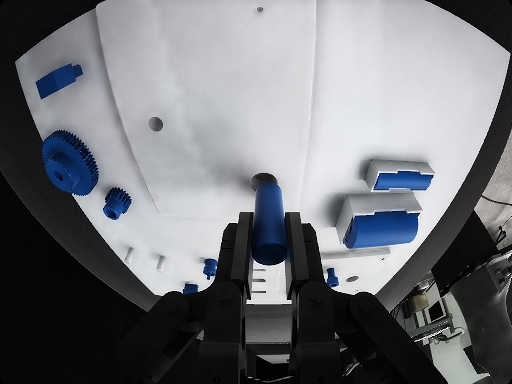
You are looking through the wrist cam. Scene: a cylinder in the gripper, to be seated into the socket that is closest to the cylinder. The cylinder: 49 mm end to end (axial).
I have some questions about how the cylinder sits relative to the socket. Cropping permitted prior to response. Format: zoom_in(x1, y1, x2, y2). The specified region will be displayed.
zoom_in(180, 160, 320, 300)
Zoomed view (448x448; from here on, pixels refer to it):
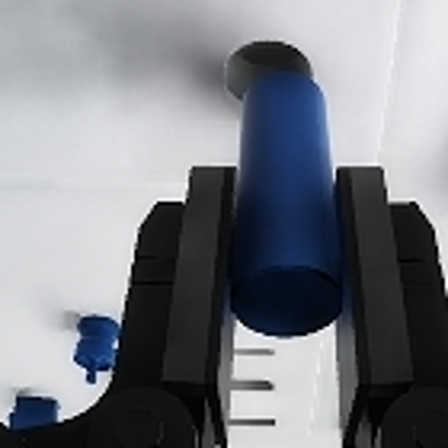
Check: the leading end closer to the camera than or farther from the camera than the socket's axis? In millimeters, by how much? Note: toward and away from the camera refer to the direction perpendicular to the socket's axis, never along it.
farther, 4.7 mm
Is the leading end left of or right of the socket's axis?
right
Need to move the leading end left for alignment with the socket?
yes
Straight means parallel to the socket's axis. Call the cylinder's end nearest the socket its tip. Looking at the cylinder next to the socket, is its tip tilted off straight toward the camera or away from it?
Its tip is tilted off away from the camera.
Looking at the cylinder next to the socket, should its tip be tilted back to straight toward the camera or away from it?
Its tip should be tilted back toward the camera.
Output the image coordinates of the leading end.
[284, 105]
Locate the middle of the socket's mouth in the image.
[268, 76]
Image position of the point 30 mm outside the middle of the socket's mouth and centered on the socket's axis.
[267, 196]
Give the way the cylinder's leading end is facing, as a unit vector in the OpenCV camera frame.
[0.04, -0.56, 0.83]
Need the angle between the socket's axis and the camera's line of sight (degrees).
40°
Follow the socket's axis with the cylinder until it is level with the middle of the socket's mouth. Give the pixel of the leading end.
[283, 94]
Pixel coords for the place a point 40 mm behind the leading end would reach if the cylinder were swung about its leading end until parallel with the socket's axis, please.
[286, 280]
